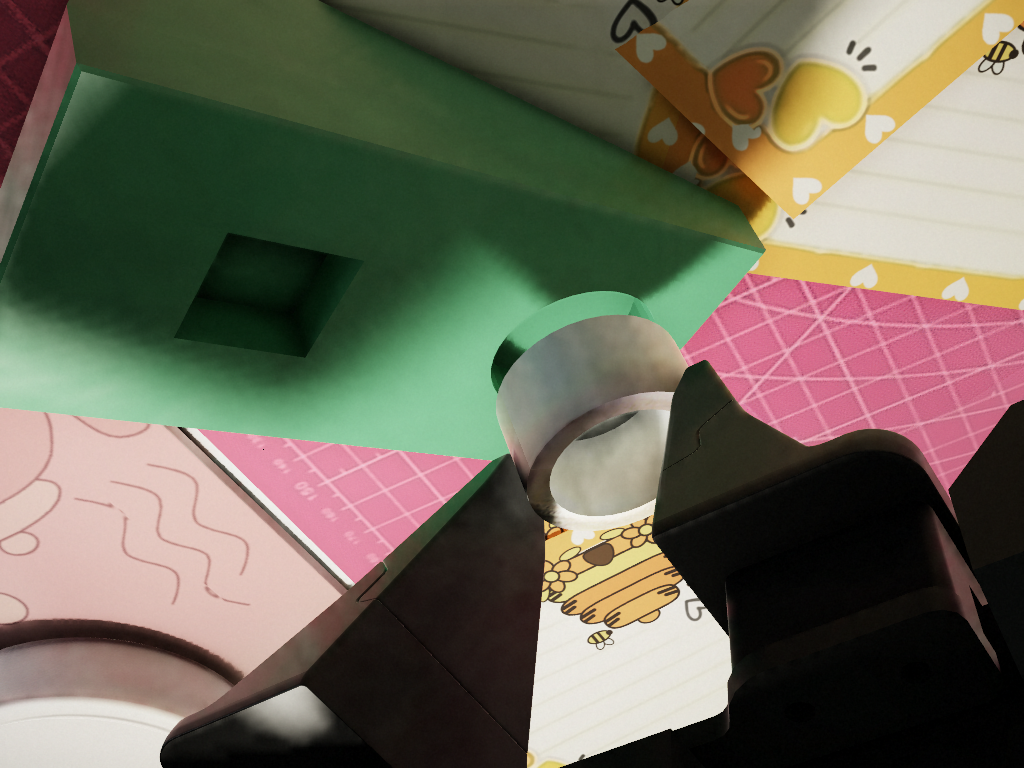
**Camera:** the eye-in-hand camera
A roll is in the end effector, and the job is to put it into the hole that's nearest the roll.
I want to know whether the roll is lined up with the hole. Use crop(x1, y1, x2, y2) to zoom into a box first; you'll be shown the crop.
crop(360, 30, 870, 540)
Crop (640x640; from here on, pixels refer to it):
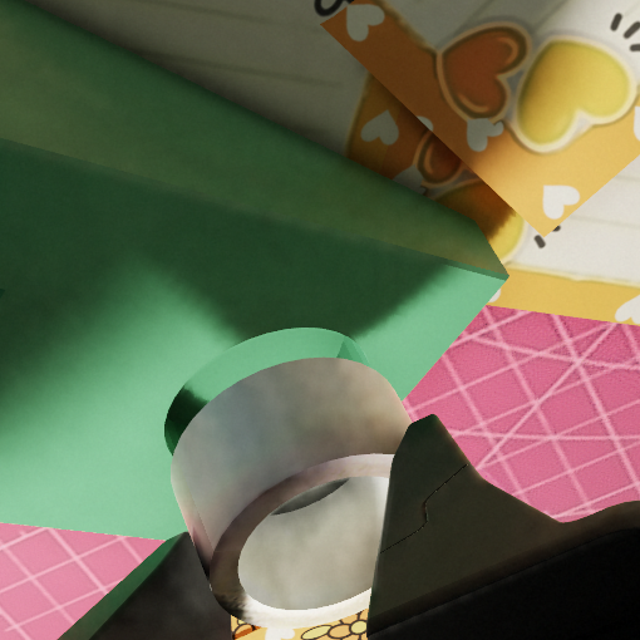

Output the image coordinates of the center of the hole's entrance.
(268, 405)

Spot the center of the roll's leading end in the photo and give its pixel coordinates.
(287, 448)

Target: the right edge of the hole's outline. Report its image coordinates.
(368, 359)

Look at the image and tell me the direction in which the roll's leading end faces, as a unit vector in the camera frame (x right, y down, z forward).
[-0.28, -0.69, 0.66]

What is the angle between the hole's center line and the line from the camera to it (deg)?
54

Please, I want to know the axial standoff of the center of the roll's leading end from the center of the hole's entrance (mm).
22.6

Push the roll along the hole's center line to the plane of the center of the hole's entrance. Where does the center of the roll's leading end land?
(235, 337)

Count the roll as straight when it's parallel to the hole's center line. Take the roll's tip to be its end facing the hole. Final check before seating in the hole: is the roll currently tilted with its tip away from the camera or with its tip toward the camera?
It is tilted with its tip 5° away from the camera.

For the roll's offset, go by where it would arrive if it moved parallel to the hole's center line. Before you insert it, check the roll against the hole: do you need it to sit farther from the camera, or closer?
Farther

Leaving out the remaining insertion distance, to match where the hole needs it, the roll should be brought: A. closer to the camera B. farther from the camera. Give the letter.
B

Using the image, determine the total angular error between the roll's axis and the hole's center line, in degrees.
5
